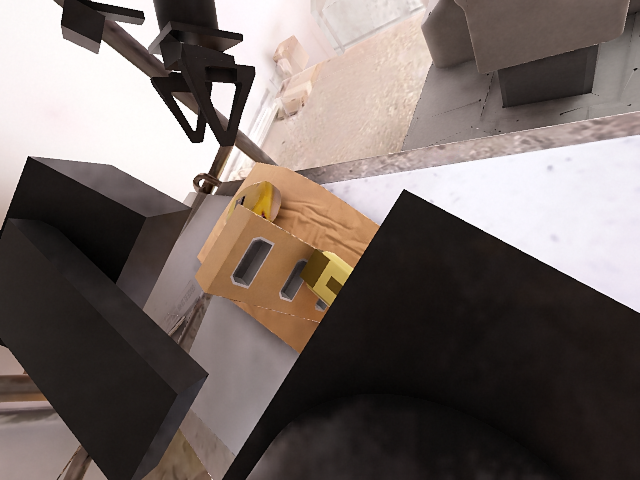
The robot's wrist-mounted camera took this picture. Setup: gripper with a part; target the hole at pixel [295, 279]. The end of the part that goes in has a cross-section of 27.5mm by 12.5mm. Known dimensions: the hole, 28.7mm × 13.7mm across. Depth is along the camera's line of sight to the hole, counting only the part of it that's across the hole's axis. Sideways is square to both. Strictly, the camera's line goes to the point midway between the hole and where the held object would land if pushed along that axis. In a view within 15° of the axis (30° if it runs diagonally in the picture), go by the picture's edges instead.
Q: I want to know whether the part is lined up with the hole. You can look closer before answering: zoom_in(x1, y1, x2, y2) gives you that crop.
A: zoom_in(240, 190, 370, 320)
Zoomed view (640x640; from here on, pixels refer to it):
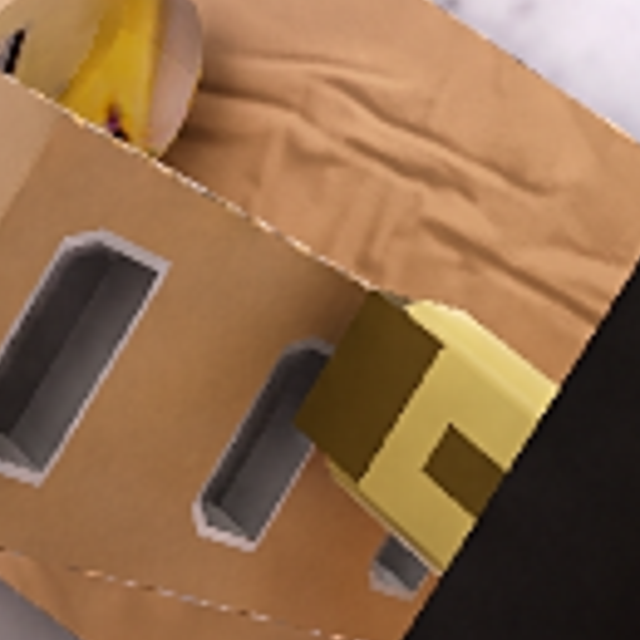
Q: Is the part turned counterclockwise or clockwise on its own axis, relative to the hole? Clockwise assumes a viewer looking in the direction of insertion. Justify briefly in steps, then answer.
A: Across its leading end, its midline runs from (320, 427) to (399, 295)
Matched to the hole, that would run from (314, 425) to (405, 297)
So it's rolled about 7° counterclockwise
So: counterclockwise
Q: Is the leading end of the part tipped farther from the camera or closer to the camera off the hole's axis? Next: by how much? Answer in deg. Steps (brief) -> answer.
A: If it were straight, the part would be seen about 46° from end-on
It's seen about 55° from end-on
Its rear end leans 55 - 46 = 9° farther from the camera, so its leading end points closer to the camera
So: 9 deg closer
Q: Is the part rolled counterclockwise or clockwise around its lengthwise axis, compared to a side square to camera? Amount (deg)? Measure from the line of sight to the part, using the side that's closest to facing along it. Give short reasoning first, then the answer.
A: Across its leading end, its midline runs from (320, 427) to (399, 295)
Square to the camera, that would run from (307, 421) to (411, 302)
So it's rolled about 17° counterclockwise
So: 17 deg counterclockwise
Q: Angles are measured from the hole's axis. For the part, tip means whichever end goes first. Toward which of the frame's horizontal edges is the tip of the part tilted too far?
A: Toward the top edge
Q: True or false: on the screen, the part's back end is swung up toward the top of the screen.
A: False
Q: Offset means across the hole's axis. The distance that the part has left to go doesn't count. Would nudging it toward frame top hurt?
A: Yes
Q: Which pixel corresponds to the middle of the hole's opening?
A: (274, 442)
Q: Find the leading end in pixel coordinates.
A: (359, 361)
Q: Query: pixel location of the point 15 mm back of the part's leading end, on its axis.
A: (429, 422)
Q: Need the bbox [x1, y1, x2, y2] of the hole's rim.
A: [201, 349, 349, 541]
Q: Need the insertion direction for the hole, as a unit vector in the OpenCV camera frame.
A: [-0.62, -0.34, 0.71]
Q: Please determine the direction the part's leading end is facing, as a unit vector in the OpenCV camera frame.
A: [-0.63, -0.48, 0.61]
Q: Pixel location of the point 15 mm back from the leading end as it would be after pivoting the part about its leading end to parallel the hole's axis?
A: (427, 407)
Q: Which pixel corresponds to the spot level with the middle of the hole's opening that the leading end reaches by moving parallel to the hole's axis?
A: (341, 349)
